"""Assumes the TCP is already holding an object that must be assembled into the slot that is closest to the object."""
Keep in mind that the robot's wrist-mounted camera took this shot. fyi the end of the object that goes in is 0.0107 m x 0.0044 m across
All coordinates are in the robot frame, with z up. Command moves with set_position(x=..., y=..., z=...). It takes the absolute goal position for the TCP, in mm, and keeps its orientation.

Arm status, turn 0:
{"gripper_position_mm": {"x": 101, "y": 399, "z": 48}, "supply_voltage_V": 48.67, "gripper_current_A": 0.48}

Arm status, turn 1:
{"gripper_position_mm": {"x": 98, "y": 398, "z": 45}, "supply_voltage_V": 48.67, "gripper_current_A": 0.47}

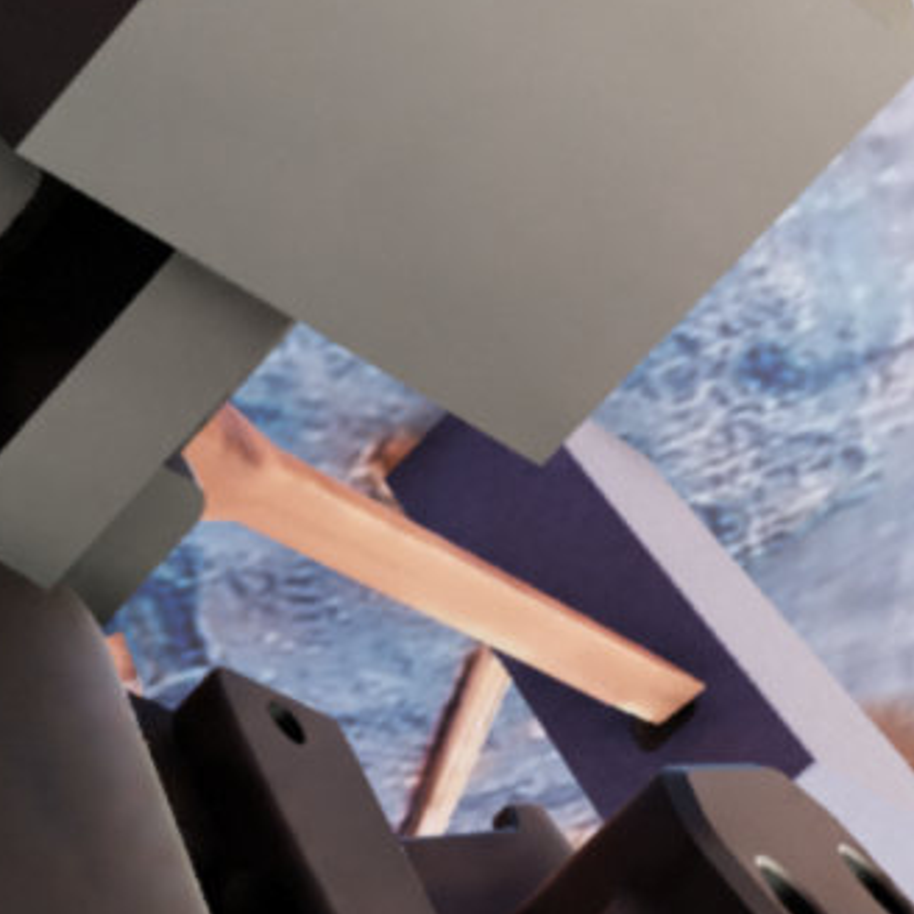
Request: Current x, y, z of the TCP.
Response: {"x": 98, "y": 398, "z": 45}
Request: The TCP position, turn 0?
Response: {"x": 101, "y": 399, "z": 48}
